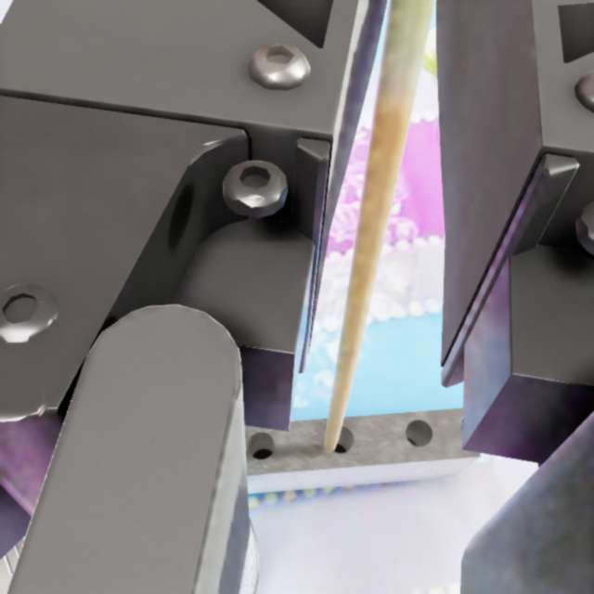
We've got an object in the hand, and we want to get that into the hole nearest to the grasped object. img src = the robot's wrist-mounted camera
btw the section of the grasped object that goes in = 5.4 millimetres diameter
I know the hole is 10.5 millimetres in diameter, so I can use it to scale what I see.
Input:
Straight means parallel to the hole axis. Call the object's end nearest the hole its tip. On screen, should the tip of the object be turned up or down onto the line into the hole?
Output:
up
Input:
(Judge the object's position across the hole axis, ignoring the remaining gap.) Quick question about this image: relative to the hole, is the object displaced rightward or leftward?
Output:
It's displaced leftward.
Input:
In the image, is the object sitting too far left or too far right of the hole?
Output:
Left
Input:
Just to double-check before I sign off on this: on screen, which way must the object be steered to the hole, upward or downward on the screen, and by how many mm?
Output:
Upward, 3.7 mm
